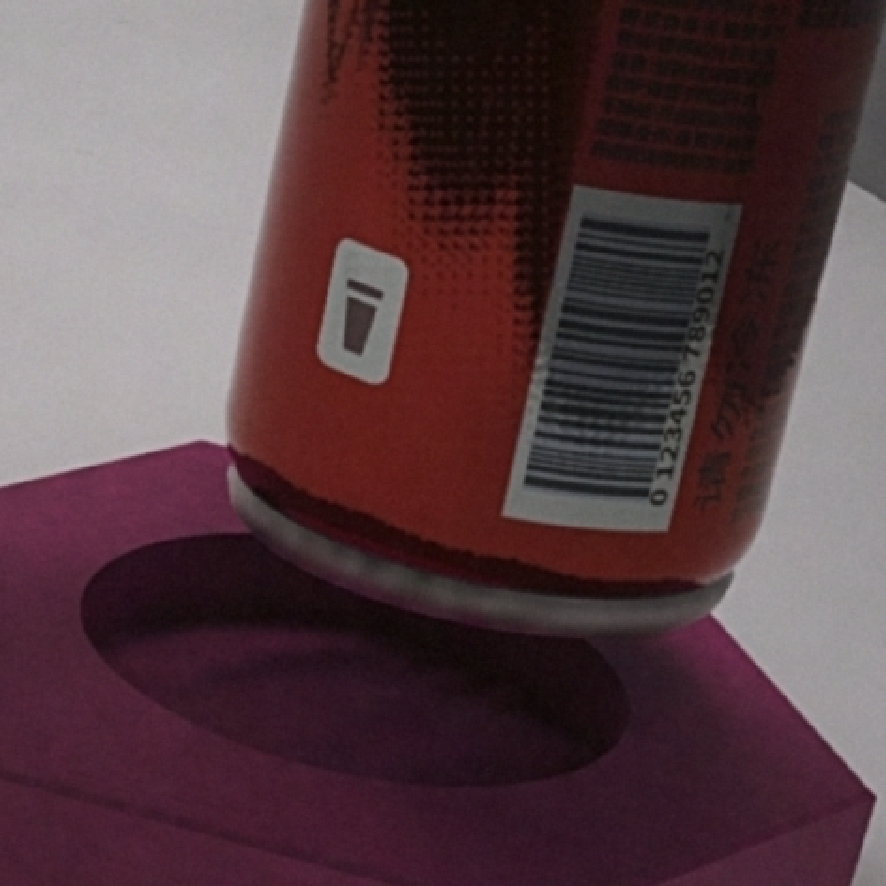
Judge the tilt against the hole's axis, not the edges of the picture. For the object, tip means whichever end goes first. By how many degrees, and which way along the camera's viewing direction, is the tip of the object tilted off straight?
4° toward the camera
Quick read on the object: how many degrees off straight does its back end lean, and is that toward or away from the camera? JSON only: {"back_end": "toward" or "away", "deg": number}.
{"back_end": "away", "deg": 4}
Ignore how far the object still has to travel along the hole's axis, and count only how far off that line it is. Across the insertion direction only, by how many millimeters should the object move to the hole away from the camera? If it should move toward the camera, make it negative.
-7.2 mm
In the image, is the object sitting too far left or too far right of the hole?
Right
